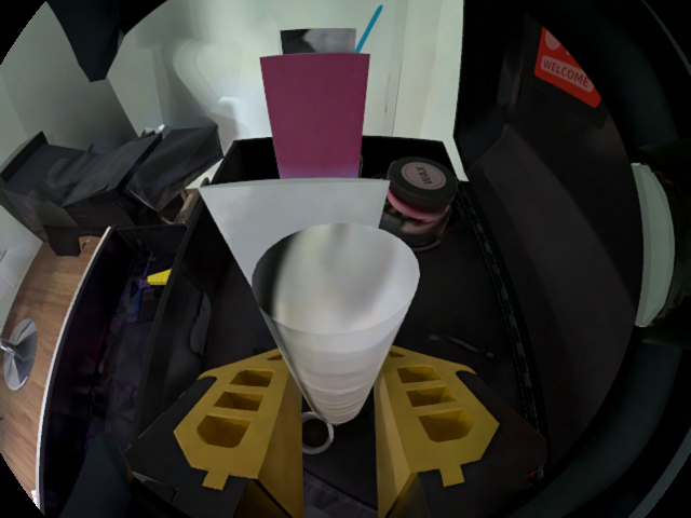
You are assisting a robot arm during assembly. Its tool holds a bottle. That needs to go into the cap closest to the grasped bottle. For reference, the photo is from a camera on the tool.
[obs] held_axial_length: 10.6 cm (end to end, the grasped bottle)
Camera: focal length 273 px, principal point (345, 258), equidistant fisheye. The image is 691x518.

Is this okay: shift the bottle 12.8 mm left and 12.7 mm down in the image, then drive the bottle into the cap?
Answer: Not yet. Swing the bottle's tail end 9 degrees down in the image, pivoting on its leading end. Then make that move, and push it straight in.
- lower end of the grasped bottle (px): (335, 410)
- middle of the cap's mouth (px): (310, 432)
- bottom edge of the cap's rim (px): (310, 449)
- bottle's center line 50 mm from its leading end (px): (335, 377)
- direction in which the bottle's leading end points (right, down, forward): [-0.03, 0.72, 0.70]
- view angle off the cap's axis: 6 degrees
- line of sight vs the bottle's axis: 14 degrees
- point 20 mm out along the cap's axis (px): (306, 432)
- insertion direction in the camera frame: [-0.02, 0.60, 0.80]
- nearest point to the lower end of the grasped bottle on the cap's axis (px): (310, 432)
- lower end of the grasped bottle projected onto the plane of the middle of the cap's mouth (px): (335, 410)
